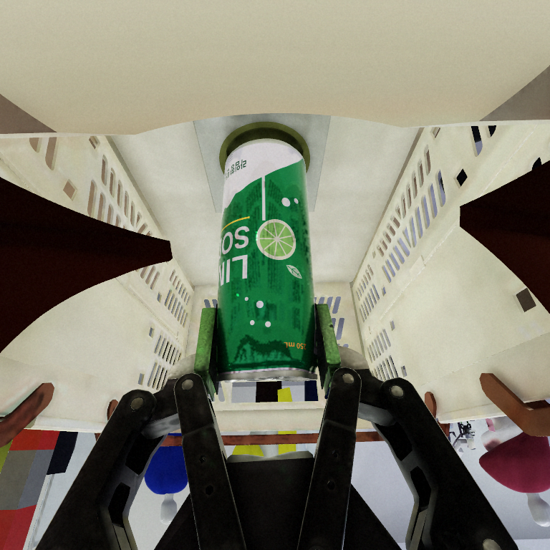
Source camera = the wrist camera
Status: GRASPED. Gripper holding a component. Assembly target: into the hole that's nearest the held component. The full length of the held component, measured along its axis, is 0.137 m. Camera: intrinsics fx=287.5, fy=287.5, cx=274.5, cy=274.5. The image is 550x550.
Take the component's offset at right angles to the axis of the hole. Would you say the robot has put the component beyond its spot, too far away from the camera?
No
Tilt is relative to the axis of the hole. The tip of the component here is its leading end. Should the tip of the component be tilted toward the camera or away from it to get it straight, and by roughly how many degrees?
Away from the camera, 10°
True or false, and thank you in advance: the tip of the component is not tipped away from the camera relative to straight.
True
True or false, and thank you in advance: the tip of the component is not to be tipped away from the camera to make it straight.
False
